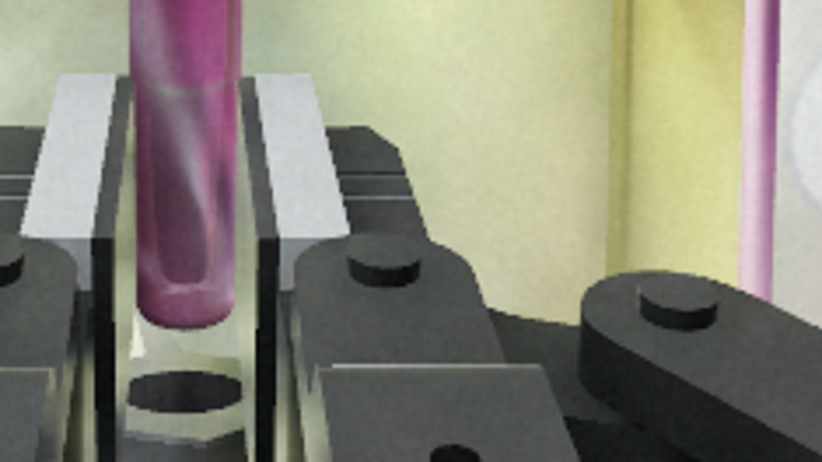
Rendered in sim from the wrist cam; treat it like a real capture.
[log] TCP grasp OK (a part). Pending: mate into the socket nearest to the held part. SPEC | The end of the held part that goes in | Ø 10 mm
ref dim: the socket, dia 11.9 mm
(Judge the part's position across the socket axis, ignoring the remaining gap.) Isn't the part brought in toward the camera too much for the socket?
No
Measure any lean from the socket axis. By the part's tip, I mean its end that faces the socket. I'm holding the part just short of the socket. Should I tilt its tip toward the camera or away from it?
Toward the camera.
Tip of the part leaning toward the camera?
No
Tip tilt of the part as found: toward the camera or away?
As found, the tip is tilted 14° away from the camera.
